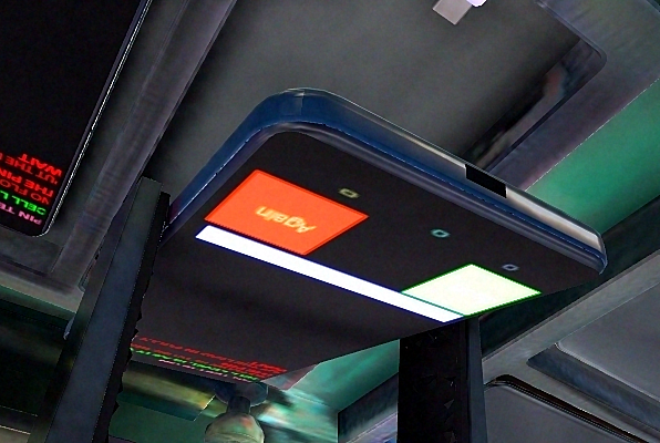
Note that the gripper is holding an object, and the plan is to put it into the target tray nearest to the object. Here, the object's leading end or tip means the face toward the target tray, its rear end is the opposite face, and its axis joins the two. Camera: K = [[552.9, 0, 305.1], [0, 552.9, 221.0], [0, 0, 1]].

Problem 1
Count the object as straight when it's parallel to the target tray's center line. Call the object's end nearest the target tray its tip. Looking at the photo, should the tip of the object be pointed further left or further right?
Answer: It should be pointed further left.

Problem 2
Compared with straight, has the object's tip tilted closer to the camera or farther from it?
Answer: Closer to the camera.

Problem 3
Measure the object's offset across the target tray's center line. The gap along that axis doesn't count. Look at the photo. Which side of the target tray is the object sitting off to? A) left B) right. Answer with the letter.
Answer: A

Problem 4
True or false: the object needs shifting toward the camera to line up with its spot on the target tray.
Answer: True

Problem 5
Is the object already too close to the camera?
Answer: No
